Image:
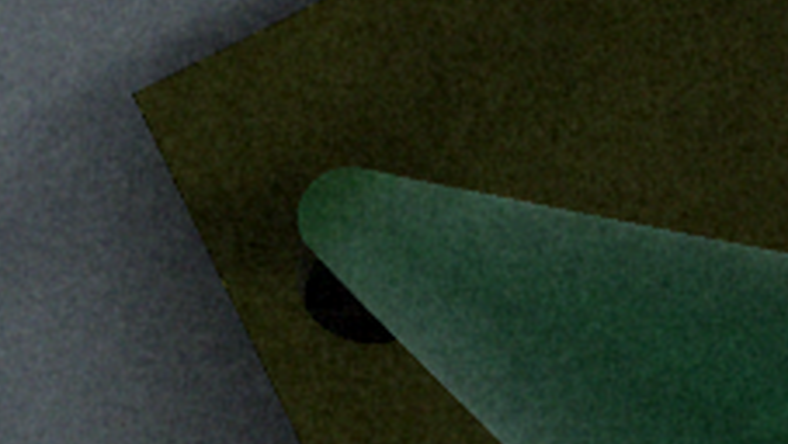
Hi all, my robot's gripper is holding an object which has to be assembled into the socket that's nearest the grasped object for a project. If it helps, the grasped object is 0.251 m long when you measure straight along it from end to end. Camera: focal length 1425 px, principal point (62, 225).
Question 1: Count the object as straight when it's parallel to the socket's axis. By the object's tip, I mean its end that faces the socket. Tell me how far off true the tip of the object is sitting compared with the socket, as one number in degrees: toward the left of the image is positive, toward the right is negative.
7°
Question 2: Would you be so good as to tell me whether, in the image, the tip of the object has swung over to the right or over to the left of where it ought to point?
It has swung 7° over to the left.
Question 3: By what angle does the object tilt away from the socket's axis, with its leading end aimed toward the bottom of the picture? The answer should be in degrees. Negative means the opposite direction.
-14
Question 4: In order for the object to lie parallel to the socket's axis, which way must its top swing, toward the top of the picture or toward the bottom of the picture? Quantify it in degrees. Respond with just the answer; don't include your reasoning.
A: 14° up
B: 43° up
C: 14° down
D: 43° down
A
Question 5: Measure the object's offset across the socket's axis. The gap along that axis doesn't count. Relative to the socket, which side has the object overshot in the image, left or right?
Left
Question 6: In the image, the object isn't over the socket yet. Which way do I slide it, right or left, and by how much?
Right, 2.1 mm
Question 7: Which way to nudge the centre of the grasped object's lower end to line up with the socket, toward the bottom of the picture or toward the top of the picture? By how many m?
down, 0.0035 m
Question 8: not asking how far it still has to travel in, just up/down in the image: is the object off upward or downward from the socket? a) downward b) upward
b
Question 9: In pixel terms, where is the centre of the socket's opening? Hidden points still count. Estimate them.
(375, 266)
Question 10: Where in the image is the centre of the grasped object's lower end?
(346, 214)
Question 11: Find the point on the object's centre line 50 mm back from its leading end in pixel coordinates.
(472, 272)
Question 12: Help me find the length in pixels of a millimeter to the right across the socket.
12.4
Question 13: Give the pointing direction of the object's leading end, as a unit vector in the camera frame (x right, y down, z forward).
[0.09, -0.06, 0.99]
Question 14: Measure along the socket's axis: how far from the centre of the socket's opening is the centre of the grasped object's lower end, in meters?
Unclear when looking along the axis: roughly 0.0000 to 0.0110 m. A side view would settle it.
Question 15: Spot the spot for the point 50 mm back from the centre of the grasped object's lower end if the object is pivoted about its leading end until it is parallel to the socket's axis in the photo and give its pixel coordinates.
(323, 17)
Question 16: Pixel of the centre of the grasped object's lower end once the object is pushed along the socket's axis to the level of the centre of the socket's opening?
(348, 225)
